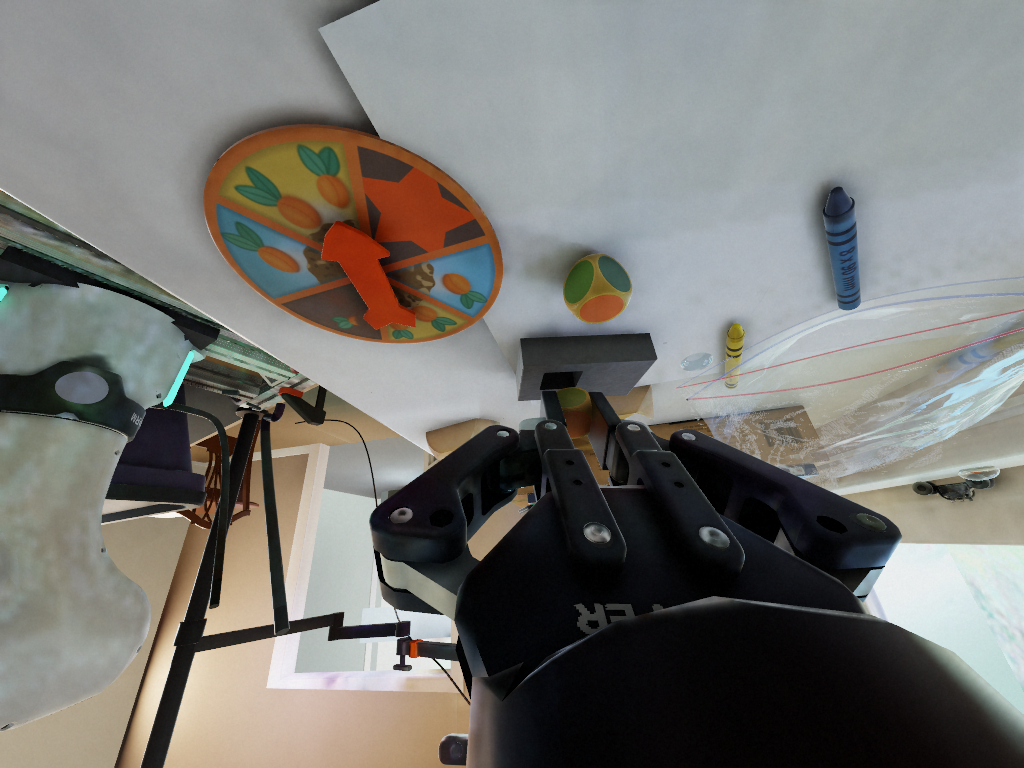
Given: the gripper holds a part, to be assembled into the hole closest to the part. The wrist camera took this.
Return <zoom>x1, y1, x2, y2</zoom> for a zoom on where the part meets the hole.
<zoom>500, 320, 610, 430</zoom>
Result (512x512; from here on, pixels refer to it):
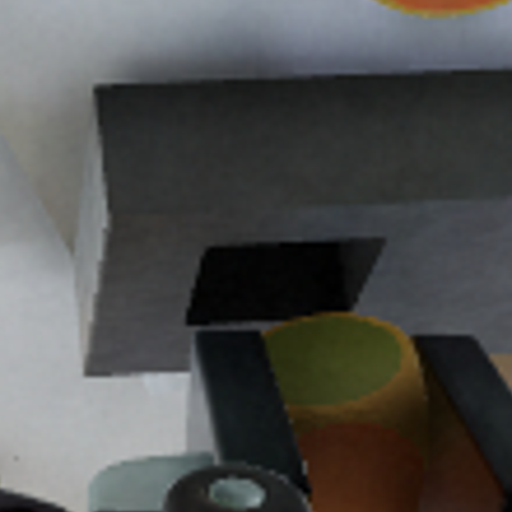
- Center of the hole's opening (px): x=281, y=283
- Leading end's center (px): x=320, y=381
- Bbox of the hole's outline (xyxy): [183, 237, 388, 326]
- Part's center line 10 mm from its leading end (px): x=333, y=433
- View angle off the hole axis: 64°
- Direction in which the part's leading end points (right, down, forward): [0.00, -0.52, 0.86]
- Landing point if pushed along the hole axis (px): x=302, y=277
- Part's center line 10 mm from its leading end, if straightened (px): x=334, y=464

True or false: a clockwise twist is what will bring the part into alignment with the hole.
True

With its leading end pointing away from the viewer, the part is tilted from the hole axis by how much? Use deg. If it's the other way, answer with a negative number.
33

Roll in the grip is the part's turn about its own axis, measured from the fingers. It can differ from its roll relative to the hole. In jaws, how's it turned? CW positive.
-13°

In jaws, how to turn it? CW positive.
+13°
